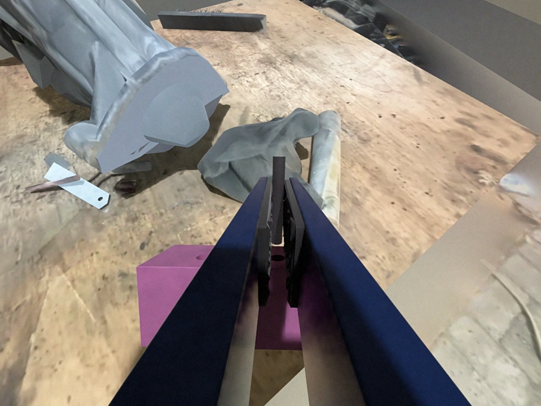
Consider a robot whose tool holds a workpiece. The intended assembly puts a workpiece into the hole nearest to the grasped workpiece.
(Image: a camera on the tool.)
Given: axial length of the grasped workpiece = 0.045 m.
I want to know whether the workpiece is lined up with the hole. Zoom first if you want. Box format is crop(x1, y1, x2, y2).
crop(230, 170, 340, 280)
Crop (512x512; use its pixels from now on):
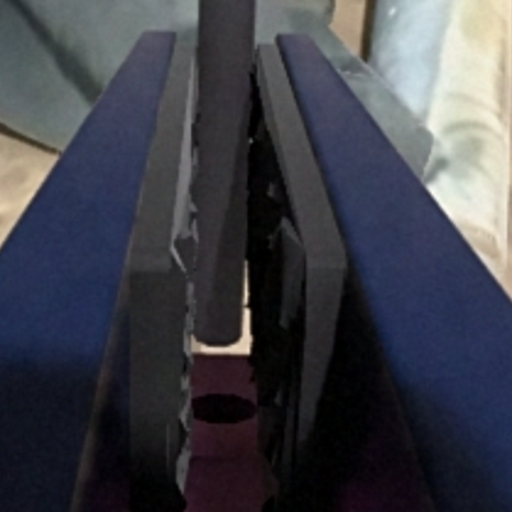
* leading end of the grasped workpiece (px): (217,334)
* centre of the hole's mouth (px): (220,408)
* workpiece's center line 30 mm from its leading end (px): (224,82)
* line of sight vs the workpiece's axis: 59°
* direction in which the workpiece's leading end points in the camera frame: [-0.01, 0.95, 0.31]
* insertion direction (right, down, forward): [-0.01, 1.00, 0.09]
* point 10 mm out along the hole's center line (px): (221,328)
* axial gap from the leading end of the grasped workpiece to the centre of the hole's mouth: 10.5 mm
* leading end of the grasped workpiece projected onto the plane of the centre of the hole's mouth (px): (216,422)

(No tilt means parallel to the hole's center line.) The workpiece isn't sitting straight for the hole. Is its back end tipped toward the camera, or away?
Toward

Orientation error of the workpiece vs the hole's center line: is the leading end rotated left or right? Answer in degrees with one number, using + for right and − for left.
-1

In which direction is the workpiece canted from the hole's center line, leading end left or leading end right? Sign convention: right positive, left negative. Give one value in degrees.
-1

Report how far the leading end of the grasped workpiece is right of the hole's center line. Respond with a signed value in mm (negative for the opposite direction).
-0.5

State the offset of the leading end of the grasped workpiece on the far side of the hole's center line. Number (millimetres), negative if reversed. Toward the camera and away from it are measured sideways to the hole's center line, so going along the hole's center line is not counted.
-4.1

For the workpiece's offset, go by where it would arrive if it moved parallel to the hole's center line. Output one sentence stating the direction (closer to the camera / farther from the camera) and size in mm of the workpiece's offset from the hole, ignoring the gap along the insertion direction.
The workpiece is 4.1 mm closer to the camera.
